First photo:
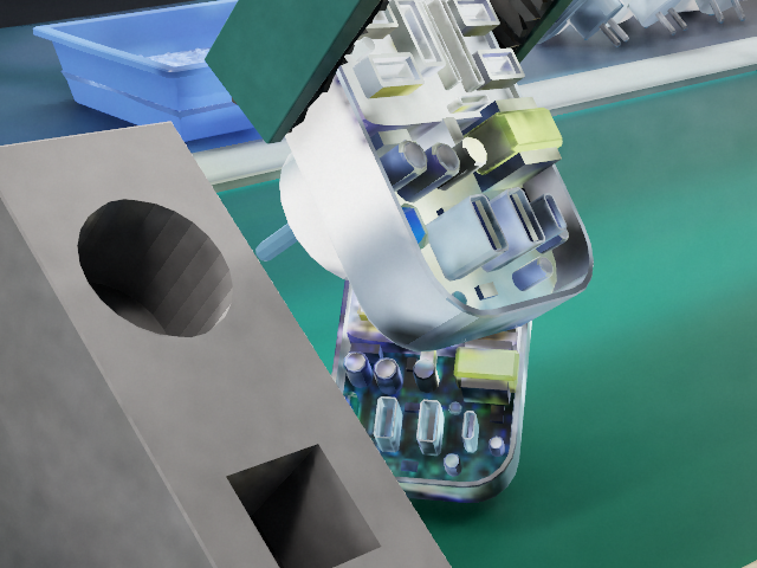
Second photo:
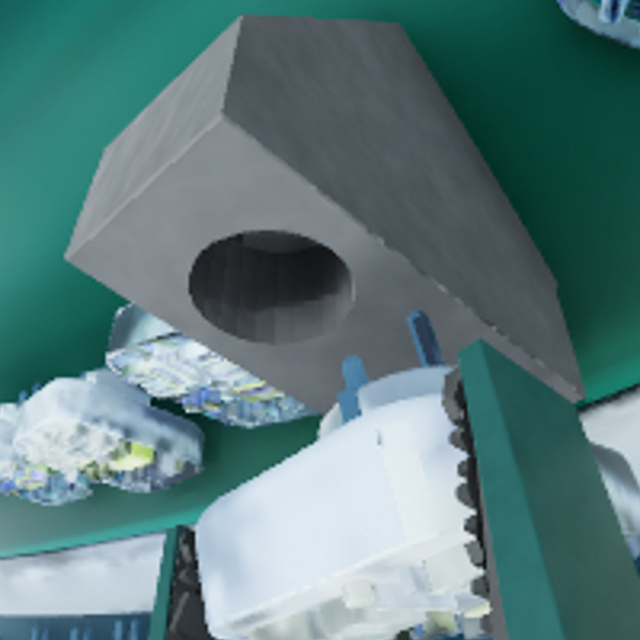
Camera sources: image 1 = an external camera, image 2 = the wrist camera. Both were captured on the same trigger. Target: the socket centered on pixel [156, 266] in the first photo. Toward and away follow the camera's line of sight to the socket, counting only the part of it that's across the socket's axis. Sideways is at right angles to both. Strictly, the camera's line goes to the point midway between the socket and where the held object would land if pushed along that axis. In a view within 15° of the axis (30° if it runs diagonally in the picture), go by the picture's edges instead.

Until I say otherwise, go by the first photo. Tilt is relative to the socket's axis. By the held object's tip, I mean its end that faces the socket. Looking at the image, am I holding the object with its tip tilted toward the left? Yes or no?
Yes
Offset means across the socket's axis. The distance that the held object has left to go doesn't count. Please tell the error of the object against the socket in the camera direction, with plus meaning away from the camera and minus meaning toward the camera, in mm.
+11.9 mm
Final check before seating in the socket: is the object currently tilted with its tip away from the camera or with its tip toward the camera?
It is tilted with its tip 2° away from the camera.
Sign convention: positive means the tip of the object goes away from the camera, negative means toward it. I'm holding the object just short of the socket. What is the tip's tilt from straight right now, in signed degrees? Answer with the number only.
2
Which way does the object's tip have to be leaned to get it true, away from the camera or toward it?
Toward
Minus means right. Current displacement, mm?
-22.7 mm
